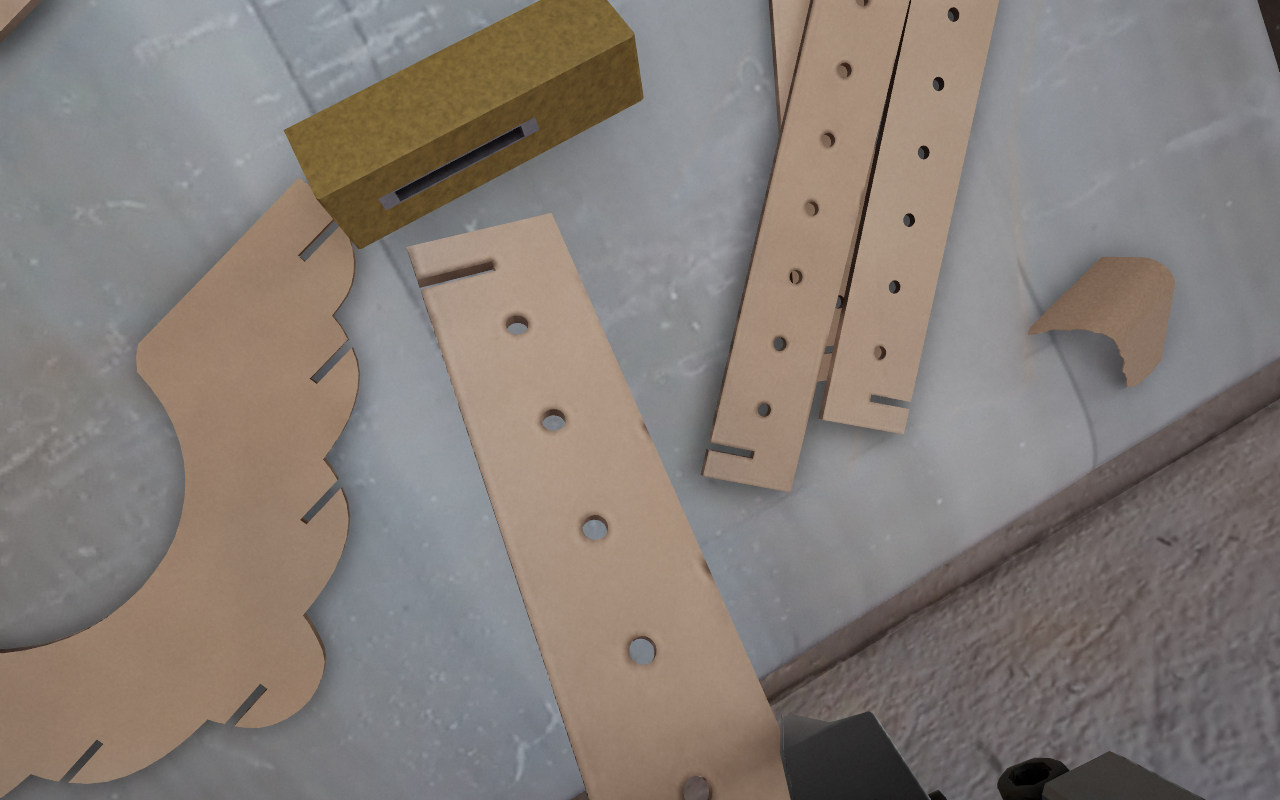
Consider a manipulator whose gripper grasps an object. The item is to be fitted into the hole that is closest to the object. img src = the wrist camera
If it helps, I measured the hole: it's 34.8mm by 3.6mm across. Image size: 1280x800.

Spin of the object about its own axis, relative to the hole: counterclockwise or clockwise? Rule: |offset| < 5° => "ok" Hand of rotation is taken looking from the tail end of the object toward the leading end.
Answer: Clockwise
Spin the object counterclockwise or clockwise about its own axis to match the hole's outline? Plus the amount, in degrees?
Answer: Counterclockwise, 14°
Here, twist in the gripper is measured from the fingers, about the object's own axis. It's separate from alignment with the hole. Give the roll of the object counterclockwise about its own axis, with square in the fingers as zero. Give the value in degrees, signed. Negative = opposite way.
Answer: -18
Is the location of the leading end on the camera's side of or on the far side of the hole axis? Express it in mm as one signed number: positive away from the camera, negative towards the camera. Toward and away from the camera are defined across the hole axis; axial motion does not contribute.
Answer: -1
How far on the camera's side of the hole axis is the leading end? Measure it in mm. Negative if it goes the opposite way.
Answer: 1
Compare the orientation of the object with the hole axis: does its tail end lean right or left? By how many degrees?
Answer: Left, 7°
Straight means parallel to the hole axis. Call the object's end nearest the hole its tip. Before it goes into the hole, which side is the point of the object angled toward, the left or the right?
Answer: It's angled toward the right.
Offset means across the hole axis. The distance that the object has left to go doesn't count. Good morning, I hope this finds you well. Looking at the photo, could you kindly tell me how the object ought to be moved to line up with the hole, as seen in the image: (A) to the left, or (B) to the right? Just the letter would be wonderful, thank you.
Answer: B
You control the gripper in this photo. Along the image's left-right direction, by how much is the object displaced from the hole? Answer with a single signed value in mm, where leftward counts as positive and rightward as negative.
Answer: +4 mm
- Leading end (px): (481, 233)
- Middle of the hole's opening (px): (460, 163)
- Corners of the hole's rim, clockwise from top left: (394, 192), (520, 125), (524, 136), (400, 201)
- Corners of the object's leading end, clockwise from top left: (406, 246), (551, 212), (551, 221), (408, 255)
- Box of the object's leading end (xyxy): [406, 212, 551, 255]
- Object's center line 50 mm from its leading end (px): (552, 416)
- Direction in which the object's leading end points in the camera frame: [-0.38, -0.84, 0.38]
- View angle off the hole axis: 45°
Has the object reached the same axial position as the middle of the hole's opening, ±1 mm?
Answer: No
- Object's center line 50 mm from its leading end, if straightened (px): (580, 402)
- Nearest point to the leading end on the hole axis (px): (498, 226)
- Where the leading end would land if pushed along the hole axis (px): (444, 169)
